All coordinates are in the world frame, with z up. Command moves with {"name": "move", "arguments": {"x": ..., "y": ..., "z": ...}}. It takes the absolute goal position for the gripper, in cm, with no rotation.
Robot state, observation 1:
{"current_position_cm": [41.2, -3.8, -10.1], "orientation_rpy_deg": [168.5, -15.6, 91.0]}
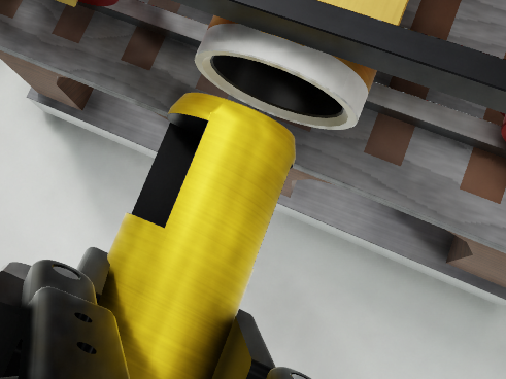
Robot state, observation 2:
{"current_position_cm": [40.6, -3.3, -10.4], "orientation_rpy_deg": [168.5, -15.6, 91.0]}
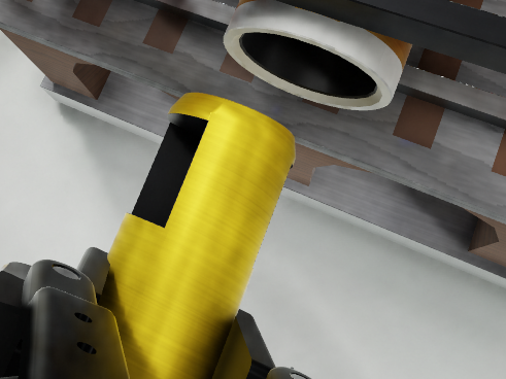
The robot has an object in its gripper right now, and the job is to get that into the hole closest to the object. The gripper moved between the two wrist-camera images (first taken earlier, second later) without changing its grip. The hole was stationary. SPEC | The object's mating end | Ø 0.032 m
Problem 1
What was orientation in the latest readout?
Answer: [168.5, -15.6, 91.0]
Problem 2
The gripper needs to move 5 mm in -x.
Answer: {"name": "move", "arguments": {"x": 40.1, "y": -3.3, "z": -10.4}}
